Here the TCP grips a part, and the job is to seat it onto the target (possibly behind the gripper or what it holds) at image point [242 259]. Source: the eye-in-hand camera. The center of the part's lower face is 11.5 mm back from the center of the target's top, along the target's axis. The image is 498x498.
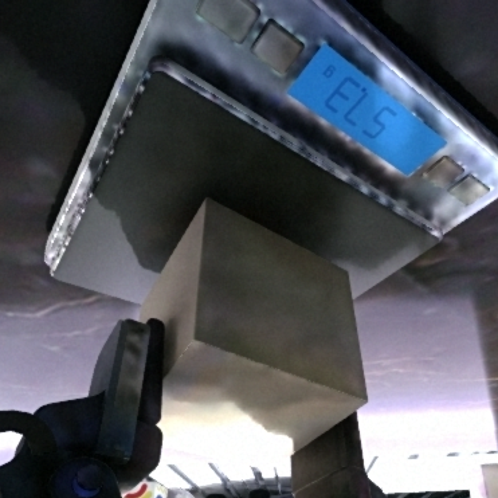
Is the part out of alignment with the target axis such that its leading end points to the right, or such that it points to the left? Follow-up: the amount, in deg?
0°

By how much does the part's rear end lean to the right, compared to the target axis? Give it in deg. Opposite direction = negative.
0

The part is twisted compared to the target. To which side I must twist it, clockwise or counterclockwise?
Clockwise

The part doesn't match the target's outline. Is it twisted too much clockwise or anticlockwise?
anticlockwise

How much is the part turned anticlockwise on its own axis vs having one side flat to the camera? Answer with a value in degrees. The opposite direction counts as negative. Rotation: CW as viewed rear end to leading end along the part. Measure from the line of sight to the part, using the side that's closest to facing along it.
-28

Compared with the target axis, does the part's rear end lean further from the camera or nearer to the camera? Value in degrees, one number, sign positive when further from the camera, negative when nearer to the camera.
-12

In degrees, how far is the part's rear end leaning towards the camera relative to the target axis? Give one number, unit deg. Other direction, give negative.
+12
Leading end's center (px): [242, 288]
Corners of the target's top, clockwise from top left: [151, 57], [449, 240], [282, 348], [47, 277]
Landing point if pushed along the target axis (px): [242, 259]
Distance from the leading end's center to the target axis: 0 mm
